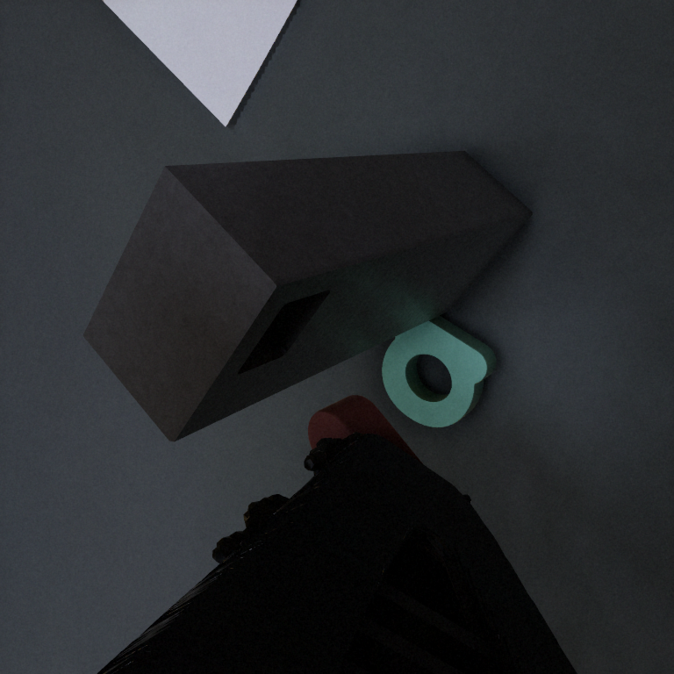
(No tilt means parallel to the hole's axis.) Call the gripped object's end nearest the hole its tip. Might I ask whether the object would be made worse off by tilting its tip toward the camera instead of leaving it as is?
No

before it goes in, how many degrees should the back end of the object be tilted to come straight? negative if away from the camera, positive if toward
-6°

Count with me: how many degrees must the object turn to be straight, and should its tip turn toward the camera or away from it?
6 degrees, toward the camera.

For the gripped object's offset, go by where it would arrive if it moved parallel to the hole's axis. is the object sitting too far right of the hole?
no

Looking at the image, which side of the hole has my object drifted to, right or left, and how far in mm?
Left, 3 mm

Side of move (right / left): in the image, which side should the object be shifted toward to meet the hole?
Right

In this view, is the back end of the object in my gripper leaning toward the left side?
Yes
